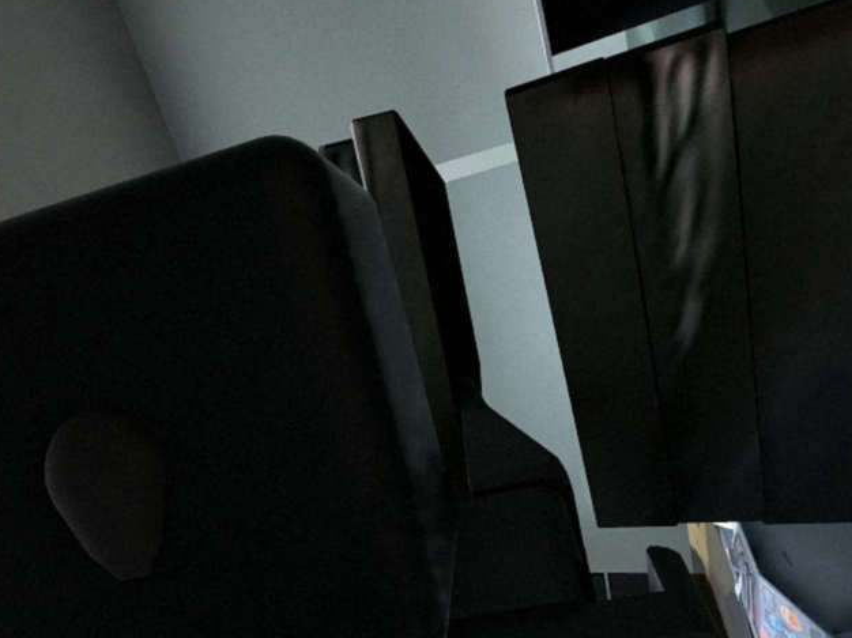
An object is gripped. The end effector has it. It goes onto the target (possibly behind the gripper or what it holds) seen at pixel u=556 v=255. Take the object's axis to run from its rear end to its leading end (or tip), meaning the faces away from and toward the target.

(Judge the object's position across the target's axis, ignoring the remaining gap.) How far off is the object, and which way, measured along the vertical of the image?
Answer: 14 mm toward the bottom
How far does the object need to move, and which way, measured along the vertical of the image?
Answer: 14 mm toward the top
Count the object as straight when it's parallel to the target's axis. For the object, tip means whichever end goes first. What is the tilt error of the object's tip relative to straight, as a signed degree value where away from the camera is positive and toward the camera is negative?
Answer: +11°
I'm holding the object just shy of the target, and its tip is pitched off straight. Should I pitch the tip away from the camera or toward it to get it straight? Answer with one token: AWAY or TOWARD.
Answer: TOWARD
